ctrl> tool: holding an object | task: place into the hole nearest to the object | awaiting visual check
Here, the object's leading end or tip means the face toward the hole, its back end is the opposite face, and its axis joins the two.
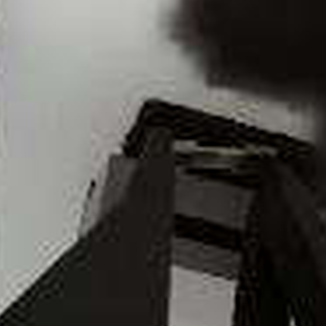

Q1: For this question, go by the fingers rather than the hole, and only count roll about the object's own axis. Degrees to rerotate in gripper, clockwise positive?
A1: +13°

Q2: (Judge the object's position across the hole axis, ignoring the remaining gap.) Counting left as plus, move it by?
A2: -4 mm

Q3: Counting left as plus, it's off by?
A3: 4 mm

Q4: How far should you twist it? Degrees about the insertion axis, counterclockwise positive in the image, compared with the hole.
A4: -12

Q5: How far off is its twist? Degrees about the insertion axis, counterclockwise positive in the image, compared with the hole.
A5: +12

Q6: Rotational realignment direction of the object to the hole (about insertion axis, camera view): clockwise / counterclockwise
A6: clockwise

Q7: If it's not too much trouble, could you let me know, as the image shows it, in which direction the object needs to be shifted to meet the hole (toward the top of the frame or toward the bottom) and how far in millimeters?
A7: Toward the bottom of the frame, 4 mm

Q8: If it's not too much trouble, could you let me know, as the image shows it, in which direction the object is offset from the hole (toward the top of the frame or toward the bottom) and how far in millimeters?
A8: Toward the top of the frame, 4 mm

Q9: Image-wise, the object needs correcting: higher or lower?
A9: Lower
